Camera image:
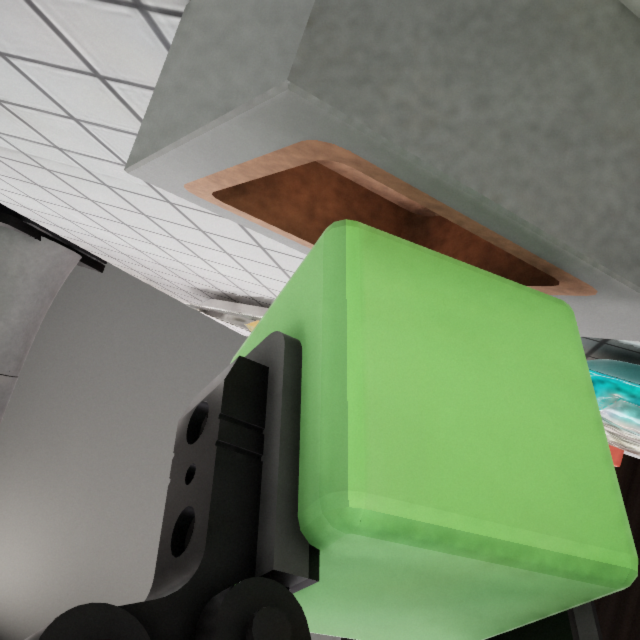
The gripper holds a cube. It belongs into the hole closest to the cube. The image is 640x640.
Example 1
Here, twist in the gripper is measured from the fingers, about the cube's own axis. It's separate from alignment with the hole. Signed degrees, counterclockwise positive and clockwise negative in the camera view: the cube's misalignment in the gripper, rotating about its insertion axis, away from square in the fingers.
9.0°

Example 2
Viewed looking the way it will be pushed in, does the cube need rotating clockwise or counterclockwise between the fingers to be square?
clockwise

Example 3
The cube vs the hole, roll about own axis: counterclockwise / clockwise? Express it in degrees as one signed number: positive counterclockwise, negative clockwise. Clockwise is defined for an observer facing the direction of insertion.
9.4

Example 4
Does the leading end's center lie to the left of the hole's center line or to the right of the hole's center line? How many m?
right, 0.0088 m

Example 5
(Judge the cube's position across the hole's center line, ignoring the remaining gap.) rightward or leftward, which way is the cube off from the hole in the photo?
rightward

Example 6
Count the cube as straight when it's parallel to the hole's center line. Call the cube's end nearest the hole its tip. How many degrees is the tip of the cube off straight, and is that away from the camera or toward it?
31.3°, away from the camera

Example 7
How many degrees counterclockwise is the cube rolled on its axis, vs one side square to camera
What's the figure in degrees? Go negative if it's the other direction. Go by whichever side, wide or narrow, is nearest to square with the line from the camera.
-33.3

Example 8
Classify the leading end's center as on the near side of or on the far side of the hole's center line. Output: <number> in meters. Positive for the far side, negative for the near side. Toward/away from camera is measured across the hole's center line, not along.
-0.0044

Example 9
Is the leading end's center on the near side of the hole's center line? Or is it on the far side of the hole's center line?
near side

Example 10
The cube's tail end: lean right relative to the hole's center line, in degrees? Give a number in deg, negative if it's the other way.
15.5

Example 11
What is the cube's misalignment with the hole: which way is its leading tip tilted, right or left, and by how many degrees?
Left, 15.5 degrees
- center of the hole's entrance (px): (374, 237)
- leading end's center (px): (391, 330)
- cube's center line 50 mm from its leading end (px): (406, 598)
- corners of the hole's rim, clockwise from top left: (205, 194), (331, 155), (570, 286), (400, 284)
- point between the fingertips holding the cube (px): (393, 436)
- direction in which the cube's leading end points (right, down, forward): [0.02, -0.79, 0.61]
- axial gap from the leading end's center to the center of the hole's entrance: 0.0178 m
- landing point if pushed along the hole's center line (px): (418, 244)
